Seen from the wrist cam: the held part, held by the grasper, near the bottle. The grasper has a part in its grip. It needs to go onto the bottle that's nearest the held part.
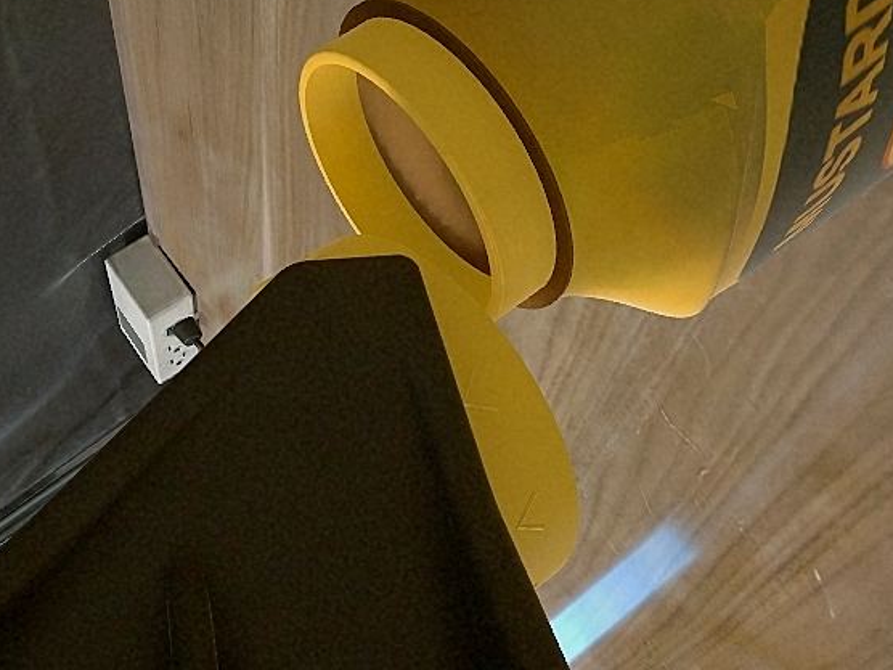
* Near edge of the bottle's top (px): [442, 144]

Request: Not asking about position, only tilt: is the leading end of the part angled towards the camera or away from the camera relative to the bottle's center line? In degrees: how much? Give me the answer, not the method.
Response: 9° away

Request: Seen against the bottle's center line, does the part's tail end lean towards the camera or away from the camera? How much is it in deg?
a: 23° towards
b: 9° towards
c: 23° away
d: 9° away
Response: b
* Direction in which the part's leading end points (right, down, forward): [0.77, -0.43, 0.46]
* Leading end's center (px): [432, 408]
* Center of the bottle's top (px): [393, 193]
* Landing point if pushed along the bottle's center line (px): [518, 346]
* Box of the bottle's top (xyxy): [296, 50, 502, 331]

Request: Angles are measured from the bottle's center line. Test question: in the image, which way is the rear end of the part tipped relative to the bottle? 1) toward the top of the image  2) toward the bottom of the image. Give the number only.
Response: 1
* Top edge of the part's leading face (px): [328, 244]

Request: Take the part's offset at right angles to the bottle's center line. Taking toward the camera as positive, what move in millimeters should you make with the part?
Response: -4 mm
